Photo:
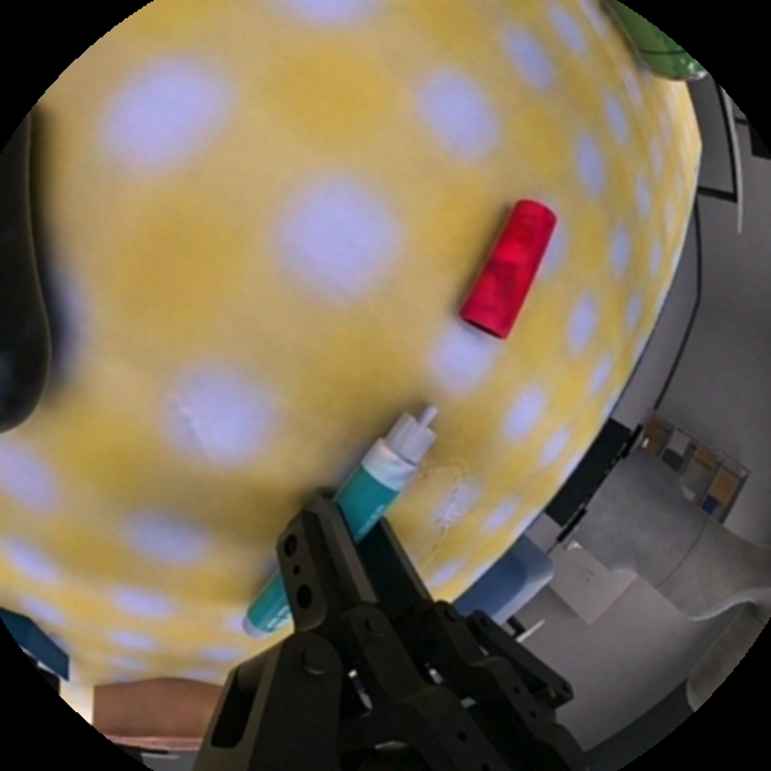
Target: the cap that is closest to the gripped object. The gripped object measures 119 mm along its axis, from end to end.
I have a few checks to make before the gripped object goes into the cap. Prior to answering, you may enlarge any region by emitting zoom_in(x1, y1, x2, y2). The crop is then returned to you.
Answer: zoom_in(320, 250, 610, 540)
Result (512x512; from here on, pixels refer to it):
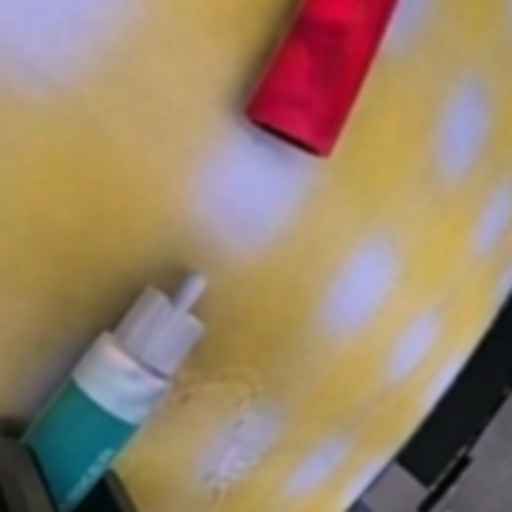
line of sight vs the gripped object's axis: 88.3°
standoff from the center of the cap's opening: 27 mm
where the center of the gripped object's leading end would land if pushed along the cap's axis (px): [275, 131]
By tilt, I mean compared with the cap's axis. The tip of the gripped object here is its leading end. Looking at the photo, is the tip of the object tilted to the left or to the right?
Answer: To the right.
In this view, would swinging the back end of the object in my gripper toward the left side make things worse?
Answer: Yes
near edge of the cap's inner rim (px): [287, 133]
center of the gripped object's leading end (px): [202, 272]
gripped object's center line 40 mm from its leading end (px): [68, 450]
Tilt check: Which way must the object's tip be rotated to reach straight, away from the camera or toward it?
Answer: The tip must be rotated 12.7° toward the camera.
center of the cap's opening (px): [285, 136]
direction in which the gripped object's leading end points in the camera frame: [0.59, -0.81, -0.01]
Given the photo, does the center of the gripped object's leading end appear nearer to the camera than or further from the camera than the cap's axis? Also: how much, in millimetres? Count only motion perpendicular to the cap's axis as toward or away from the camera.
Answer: Hard to tell from this view: probably between 12 mm nearer and 8 mm further. I'd look again from closer, or from another side.
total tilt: 14.7°
